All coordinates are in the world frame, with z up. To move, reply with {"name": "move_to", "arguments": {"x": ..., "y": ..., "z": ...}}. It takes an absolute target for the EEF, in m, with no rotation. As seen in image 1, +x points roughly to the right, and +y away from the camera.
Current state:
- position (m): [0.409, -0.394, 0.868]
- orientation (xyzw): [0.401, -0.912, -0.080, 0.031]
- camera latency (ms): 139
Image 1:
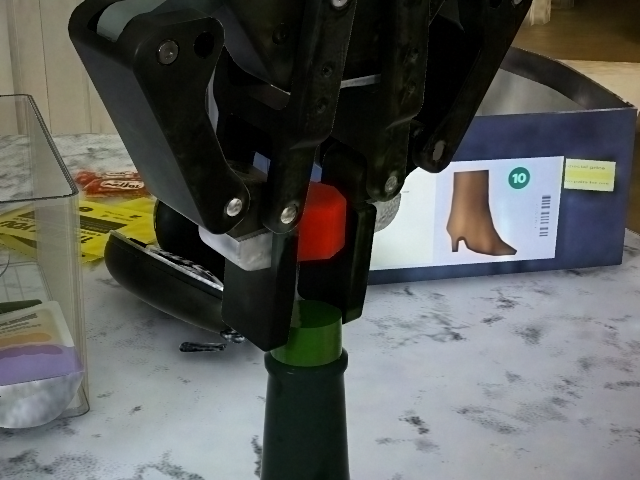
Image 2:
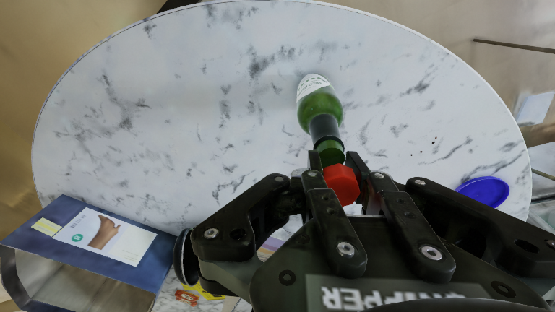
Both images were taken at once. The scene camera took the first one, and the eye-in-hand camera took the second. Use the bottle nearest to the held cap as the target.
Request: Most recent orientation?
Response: [0.401, -0.912, -0.080, 0.031]
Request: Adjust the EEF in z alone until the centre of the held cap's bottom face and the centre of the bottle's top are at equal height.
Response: {"name": "move_to", "arguments": {"x": 0.409, "y": -0.394, "z": 0.847}}
